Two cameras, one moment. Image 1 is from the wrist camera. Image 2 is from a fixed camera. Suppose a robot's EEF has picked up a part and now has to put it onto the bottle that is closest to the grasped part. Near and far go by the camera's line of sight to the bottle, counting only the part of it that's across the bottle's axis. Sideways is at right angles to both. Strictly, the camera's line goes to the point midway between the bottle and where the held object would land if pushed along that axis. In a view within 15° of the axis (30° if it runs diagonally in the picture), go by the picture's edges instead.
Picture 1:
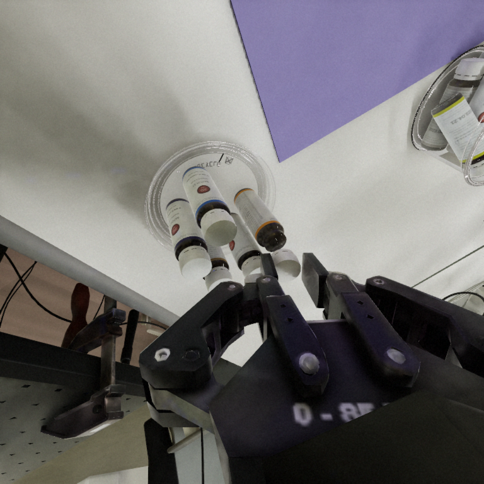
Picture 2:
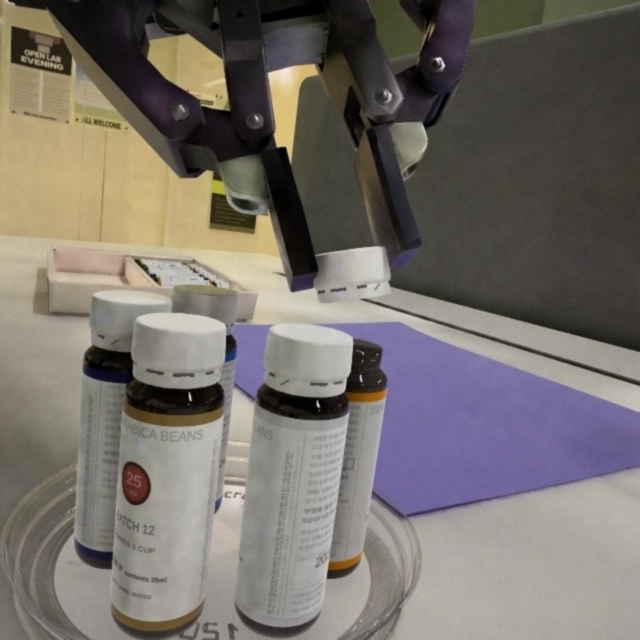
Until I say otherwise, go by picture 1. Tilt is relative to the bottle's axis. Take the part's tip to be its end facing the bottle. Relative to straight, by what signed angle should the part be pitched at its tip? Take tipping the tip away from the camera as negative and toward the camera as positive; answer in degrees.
+14.2°
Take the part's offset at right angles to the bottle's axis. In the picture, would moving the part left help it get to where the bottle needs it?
No
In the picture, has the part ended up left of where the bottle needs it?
Yes
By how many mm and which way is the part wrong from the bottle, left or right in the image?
4 mm left
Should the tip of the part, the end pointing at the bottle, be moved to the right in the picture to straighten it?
No
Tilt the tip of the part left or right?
Left
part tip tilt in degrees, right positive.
7.9
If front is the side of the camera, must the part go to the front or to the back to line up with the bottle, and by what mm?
To the front, 2 mm.
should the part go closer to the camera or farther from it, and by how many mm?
closer to the camera, 2 mm
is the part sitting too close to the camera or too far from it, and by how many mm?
too far from the camera, 2 mm
